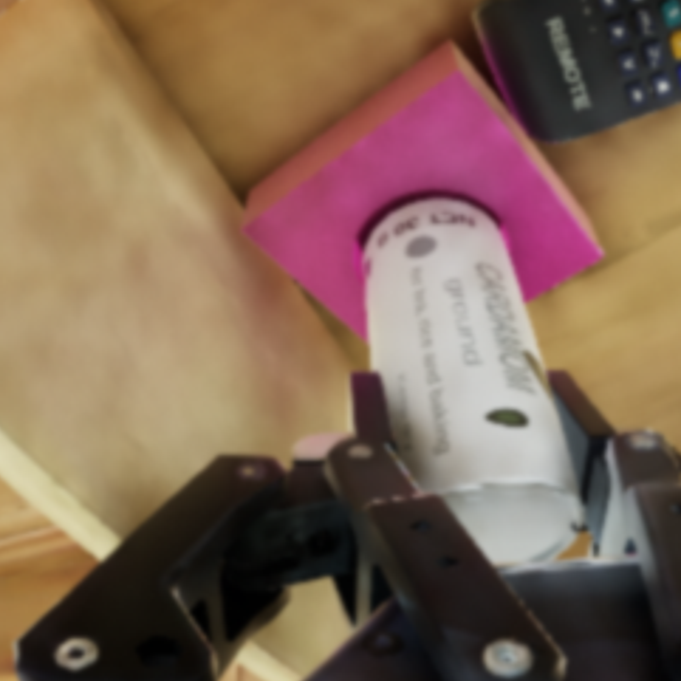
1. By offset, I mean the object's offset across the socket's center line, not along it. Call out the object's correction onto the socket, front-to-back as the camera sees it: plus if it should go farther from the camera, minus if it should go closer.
+2.2 mm

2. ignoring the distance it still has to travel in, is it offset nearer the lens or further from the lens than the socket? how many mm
nearer the lens, 2.2 mm

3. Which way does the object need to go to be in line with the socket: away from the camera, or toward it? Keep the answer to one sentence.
It needs to go away from the camera.

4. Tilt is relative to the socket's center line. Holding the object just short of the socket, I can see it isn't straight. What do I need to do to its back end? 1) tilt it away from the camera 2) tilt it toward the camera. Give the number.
2

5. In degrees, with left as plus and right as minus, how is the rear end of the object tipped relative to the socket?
-3°
